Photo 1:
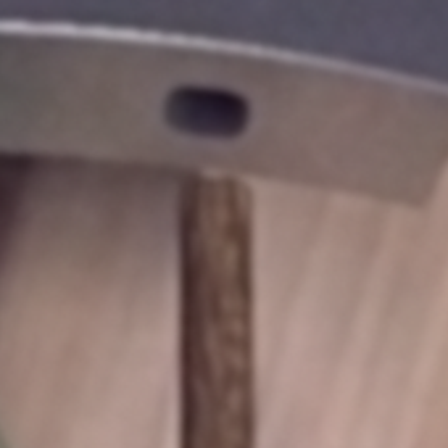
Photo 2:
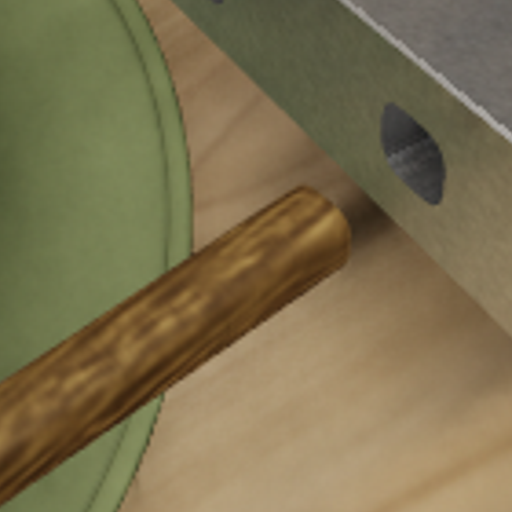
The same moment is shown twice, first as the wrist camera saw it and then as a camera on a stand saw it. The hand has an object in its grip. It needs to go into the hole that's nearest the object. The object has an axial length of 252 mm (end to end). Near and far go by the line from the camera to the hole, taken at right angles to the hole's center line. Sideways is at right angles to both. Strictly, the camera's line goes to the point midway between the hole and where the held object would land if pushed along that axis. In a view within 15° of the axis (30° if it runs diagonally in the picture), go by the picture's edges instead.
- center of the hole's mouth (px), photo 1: (206, 112)
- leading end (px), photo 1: (215, 193)
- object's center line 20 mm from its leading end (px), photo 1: (215, 348)
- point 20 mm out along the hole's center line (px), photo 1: (182, 252)
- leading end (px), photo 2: (326, 221)
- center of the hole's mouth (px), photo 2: (412, 154)
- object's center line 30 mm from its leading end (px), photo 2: (46, 411)
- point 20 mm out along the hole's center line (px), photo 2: (236, 248)
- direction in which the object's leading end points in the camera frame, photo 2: [0.78, -0.40, 0.49]
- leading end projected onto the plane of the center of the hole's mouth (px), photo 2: (427, 166)
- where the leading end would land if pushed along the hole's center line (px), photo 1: (228, 113)
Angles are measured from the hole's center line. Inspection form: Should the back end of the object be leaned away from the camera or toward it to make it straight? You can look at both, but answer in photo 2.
The back end should be leaned 5° away from the camera.
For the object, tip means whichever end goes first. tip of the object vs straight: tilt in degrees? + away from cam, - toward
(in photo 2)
+5°
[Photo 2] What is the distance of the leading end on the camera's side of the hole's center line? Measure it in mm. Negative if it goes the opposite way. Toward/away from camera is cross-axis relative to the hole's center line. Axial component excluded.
1.6
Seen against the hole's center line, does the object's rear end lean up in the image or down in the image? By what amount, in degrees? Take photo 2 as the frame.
down, 5°
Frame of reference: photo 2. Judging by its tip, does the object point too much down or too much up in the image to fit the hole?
up
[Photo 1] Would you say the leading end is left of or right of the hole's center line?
right
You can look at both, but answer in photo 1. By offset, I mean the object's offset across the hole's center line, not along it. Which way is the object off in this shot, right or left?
It's off to the right.
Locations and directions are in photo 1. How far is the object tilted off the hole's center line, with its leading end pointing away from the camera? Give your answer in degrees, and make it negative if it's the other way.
1
